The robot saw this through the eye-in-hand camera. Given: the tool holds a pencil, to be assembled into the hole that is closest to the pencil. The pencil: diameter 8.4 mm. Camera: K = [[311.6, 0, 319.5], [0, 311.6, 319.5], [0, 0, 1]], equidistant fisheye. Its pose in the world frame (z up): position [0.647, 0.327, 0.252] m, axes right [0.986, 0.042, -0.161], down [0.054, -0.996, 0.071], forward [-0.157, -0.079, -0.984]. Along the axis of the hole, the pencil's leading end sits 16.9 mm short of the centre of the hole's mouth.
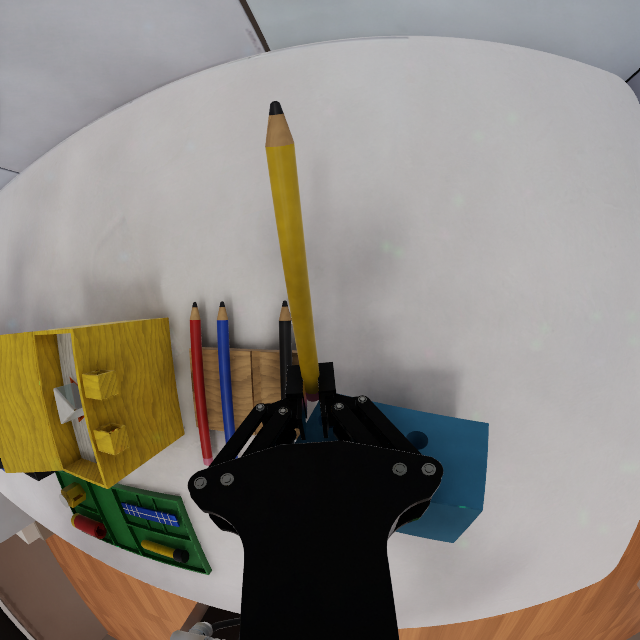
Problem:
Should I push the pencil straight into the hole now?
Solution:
Not yet. Swing the pencil's back end 8.1° to the far side, pivoting on its leading end. Shift the pencil 6.5 mm right and 3.2 mm to the near side. Then push it straight in.
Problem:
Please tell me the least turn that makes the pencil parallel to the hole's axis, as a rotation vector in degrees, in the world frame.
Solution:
[-8, -1, 1]
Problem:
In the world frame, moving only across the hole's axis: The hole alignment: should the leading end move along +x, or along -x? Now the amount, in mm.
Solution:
+x, 7.0 mm
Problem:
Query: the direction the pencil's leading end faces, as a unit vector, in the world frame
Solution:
[0.01, -0.80, -0.60]
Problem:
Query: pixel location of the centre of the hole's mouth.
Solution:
(328, 419)
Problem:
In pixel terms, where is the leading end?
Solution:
(313, 395)
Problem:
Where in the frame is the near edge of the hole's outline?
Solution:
(330, 428)
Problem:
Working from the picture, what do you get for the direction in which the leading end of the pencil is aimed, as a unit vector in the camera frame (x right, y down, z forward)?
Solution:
[0.07, 0.75, 0.65]
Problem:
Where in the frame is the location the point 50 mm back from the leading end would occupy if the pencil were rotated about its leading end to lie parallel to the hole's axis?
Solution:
(302, 311)
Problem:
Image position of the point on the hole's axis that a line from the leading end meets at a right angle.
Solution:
(326, 398)
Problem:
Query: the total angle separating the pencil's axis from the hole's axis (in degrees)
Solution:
8.1°
